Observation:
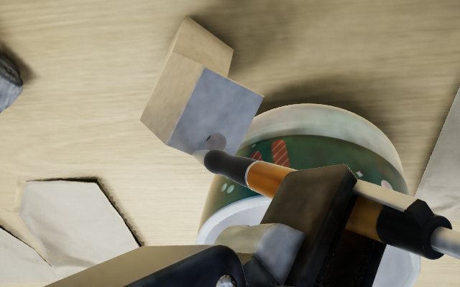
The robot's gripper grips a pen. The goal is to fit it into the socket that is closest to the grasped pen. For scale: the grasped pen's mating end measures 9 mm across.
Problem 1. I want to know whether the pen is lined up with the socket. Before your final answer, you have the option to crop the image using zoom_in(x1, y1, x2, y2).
zoom_in(120, 100, 240, 220)
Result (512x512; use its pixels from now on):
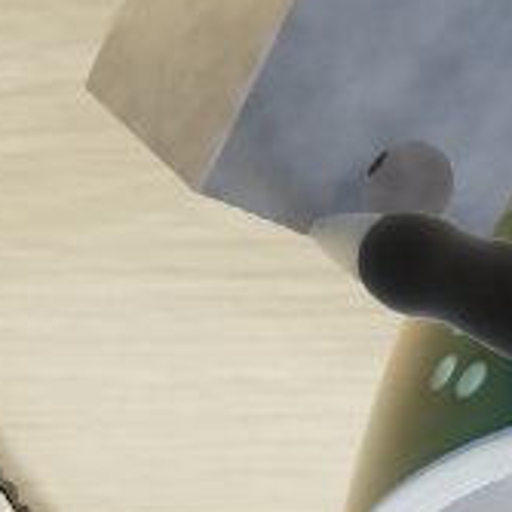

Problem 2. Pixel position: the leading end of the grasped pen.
(320, 230)

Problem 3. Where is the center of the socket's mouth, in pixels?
(408, 187)

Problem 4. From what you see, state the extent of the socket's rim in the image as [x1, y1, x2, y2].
[363, 140, 453, 234]

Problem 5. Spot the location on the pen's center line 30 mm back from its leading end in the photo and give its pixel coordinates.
(460, 279)

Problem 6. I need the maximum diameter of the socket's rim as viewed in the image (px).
98 px

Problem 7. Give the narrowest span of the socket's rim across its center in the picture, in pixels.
85 px

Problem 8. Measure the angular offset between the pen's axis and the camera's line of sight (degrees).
27°

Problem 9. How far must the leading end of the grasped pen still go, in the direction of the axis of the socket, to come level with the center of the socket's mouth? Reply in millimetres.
1.5 mm

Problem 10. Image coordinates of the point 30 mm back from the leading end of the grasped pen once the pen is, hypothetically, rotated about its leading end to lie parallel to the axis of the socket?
(437, 331)

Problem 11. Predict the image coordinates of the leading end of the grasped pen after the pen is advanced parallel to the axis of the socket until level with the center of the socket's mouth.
(315, 226)

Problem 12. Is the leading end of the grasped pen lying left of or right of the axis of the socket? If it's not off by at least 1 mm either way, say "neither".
left

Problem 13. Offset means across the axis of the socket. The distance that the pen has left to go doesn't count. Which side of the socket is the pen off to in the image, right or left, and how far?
Left, 10.7 mm

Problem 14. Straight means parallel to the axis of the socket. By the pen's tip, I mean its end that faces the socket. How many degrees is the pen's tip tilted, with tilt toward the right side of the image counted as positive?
-5°

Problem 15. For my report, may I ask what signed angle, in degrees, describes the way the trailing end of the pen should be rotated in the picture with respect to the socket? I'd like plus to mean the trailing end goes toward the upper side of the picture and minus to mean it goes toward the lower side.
-9°

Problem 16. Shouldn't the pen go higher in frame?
Yes

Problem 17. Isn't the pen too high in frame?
No
